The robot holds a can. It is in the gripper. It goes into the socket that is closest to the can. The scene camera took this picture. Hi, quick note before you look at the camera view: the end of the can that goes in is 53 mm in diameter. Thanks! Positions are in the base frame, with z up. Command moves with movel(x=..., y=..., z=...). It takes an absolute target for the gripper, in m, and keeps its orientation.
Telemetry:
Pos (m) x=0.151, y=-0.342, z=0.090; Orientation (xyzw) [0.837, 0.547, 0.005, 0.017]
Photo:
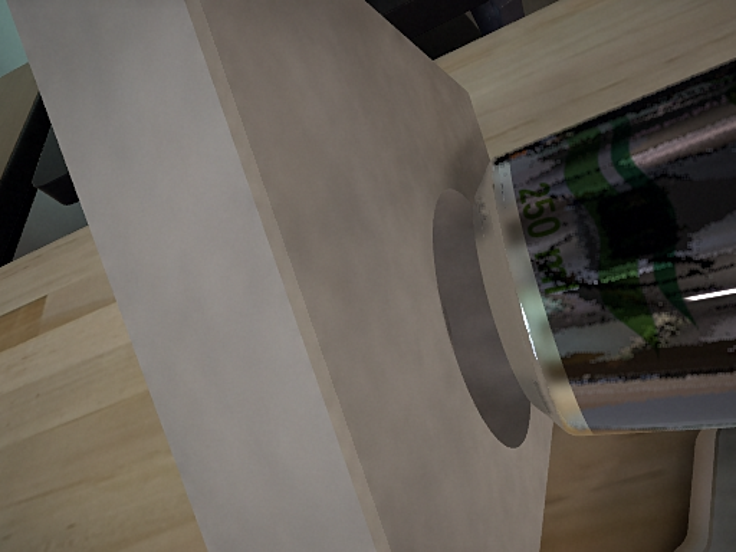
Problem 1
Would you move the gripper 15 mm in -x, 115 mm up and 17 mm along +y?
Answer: movel(x=0.136, y=-0.325, z=0.205)
